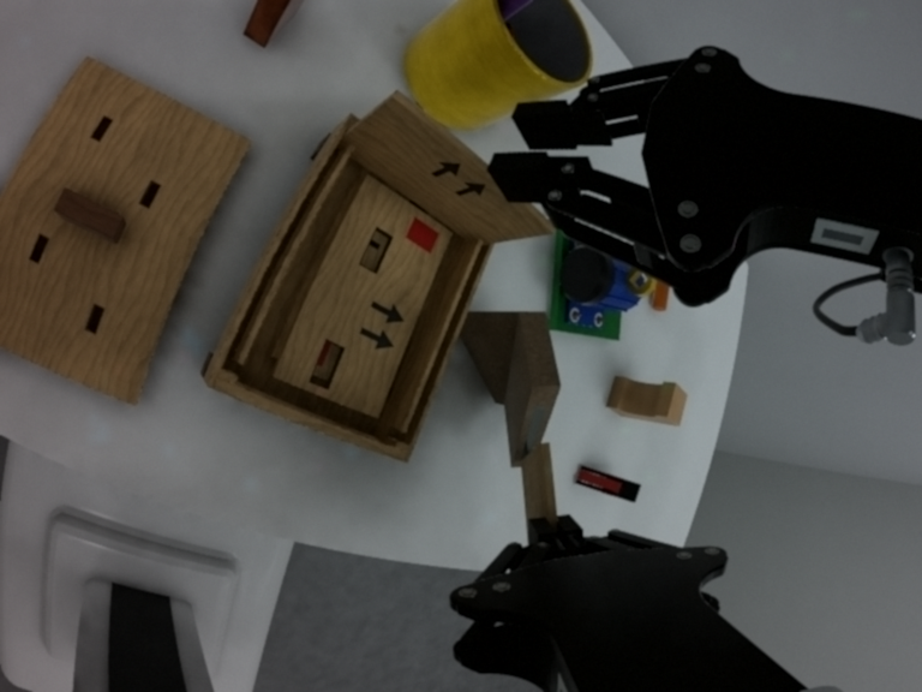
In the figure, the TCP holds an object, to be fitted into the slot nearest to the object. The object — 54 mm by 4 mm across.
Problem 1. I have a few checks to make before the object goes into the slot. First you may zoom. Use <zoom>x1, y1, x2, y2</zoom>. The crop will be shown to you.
<zoom>440, 390, 600, 550</zoom>
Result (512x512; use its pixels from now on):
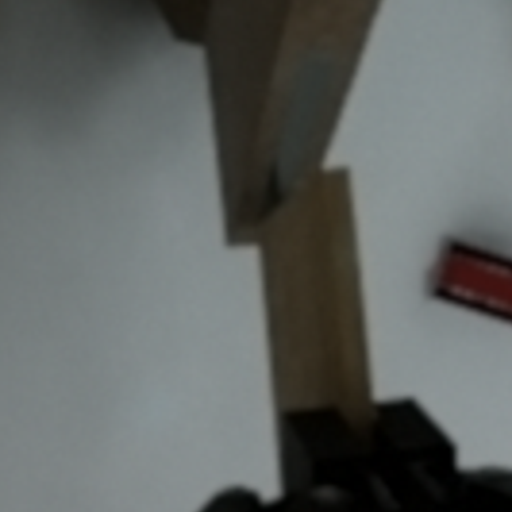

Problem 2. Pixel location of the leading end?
(297, 199)

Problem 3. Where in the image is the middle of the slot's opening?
(292, 148)

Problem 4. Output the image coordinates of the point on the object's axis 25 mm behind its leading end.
(313, 360)

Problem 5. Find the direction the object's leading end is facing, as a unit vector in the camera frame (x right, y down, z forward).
[-0.06, -0.92, 0.39]

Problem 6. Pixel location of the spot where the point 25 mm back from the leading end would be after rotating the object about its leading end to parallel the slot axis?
(317, 352)

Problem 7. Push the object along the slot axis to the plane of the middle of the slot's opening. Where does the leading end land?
(290, 148)

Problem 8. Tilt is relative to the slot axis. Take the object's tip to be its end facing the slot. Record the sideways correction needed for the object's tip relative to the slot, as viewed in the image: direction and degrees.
Left, 2°

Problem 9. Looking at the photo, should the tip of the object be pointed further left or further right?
It should be pointed further left.

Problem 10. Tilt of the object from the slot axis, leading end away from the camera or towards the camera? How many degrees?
Towards, 15 degrees
